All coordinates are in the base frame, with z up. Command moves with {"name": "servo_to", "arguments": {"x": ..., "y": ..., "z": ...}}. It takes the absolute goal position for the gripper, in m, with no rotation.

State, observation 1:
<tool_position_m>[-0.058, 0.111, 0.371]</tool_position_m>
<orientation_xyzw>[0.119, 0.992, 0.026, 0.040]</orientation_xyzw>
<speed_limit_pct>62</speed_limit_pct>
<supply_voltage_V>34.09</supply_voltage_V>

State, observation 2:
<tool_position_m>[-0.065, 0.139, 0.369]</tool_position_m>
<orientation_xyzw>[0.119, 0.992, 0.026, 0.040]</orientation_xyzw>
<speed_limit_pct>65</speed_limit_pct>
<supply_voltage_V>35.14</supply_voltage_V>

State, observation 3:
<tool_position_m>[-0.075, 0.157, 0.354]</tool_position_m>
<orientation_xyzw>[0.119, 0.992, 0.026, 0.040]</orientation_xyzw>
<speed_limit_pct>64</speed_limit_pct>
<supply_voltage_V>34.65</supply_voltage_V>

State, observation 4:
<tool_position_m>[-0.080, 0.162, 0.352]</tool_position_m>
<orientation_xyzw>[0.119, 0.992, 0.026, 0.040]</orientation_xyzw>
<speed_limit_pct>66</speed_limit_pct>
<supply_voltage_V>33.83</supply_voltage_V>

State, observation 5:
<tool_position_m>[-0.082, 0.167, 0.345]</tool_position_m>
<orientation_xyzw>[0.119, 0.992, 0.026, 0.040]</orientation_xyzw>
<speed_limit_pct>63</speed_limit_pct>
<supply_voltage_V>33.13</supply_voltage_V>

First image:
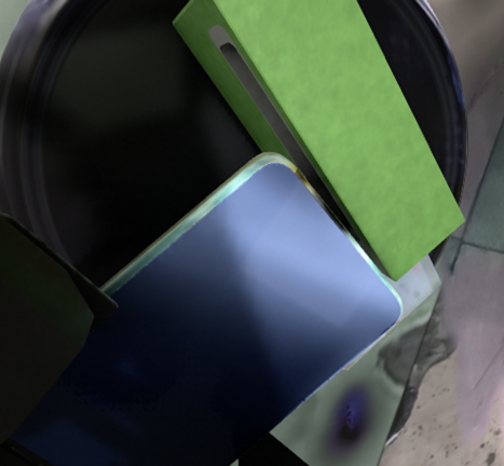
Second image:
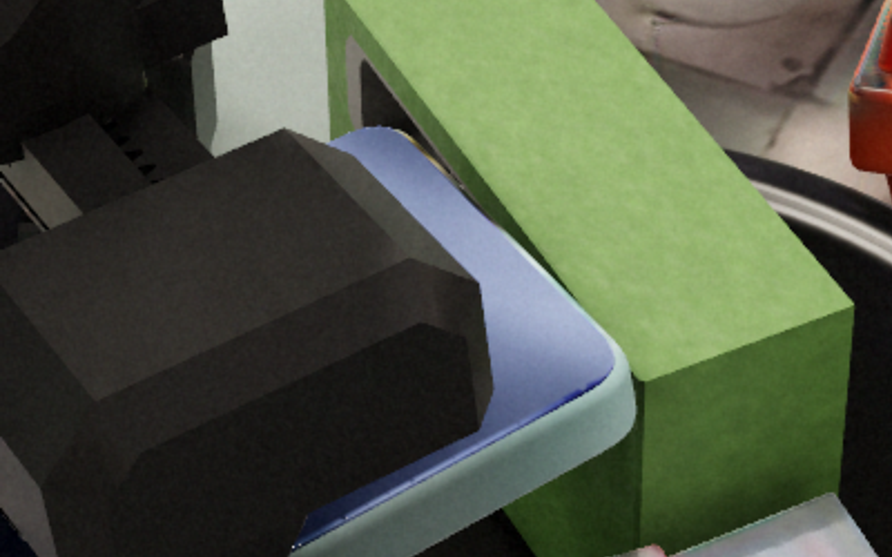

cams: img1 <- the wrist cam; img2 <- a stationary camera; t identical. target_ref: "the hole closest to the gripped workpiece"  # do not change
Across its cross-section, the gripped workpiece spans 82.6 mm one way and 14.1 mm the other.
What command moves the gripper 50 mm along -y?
{"name": "servo_to", "arguments": {"x": -0.082, "y": 0.117, "z": 0.345}}
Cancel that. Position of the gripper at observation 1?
[-0.058, 0.111, 0.371]
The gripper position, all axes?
[-0.082, 0.167, 0.345]
